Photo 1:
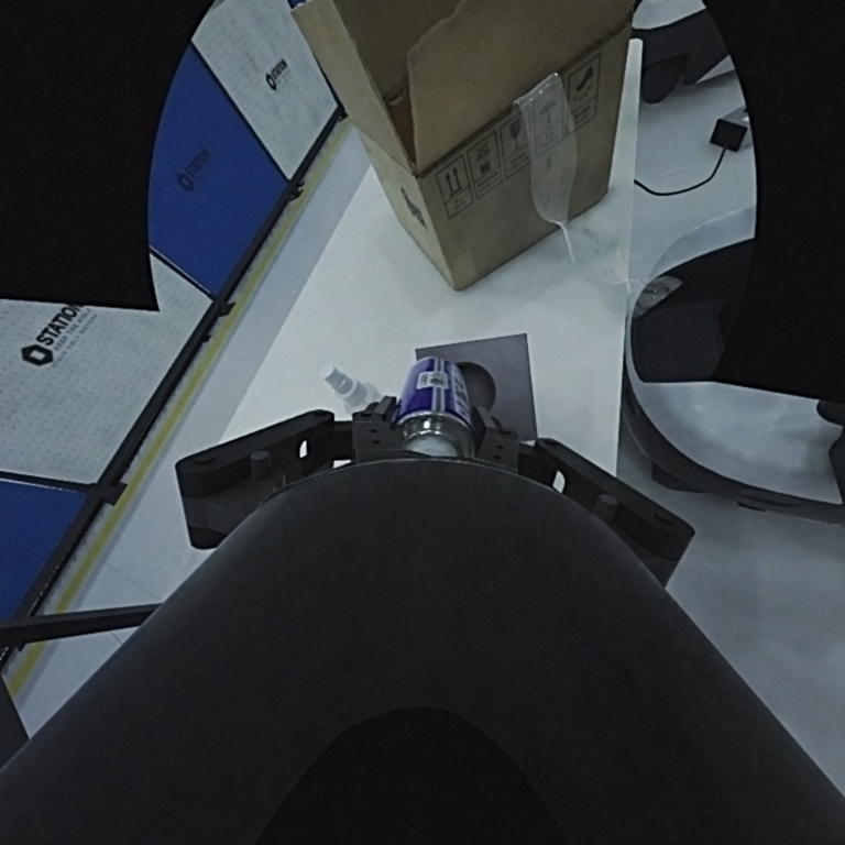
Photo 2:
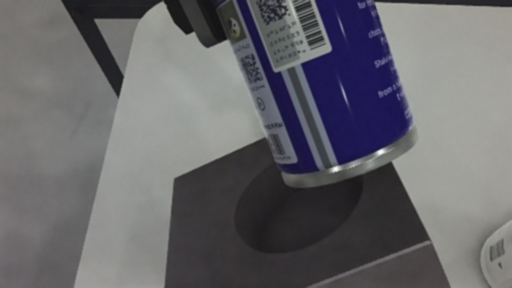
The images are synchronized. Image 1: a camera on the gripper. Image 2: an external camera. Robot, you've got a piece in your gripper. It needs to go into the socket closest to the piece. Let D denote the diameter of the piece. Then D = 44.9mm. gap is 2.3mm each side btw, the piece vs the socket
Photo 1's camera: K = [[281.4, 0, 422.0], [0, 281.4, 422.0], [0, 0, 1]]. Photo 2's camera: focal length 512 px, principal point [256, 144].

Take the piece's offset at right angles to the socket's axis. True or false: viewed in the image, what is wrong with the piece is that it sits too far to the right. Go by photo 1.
False
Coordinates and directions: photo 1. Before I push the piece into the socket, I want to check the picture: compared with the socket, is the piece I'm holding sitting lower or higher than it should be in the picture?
higher
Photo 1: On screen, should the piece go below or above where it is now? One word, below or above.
below
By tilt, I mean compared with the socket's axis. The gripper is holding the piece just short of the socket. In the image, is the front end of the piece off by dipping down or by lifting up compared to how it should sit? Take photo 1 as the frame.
up
